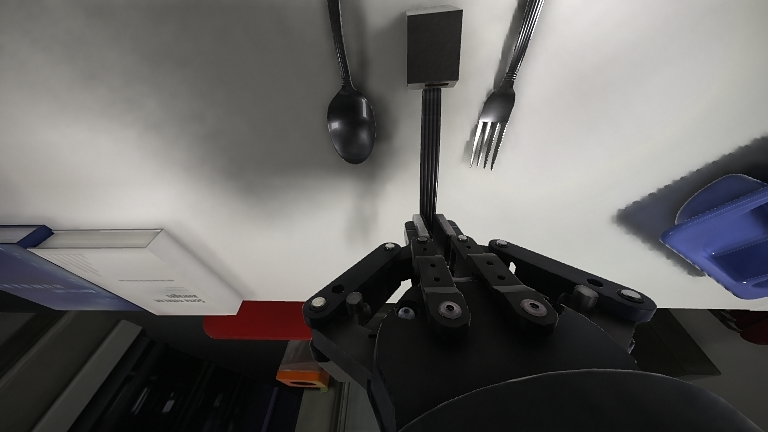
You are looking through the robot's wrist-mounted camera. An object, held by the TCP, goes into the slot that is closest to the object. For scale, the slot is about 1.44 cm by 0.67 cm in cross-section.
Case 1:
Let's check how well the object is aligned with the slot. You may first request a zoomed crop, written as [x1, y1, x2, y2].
[390, 60, 490, 160]
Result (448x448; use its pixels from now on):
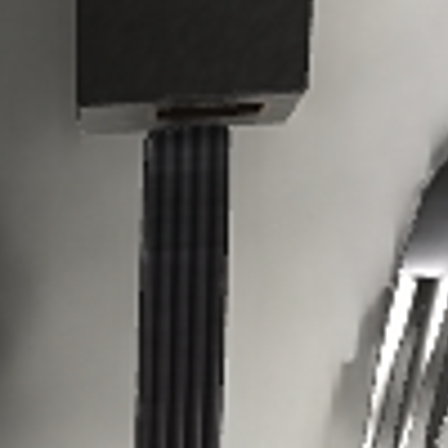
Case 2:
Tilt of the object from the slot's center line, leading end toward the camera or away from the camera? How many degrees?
0 degrees
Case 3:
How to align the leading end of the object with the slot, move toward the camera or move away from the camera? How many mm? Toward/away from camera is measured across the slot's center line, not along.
Hard to tell from this view: probably between 5 mm toward and 6 mm away. I'd look again from closer, or from another side.
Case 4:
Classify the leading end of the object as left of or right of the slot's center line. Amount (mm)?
left, 3 mm
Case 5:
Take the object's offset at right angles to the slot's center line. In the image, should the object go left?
No
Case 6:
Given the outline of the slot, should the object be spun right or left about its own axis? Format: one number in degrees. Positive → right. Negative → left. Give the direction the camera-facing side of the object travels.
3
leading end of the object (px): [187, 128]
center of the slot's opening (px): [208, 111]
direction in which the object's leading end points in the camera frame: [-0.02, -0.96, -0.29]
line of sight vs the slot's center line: 78 degrees
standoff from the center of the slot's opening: 1 mm
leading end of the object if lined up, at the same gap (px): [208, 122]
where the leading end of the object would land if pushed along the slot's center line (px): [187, 118]
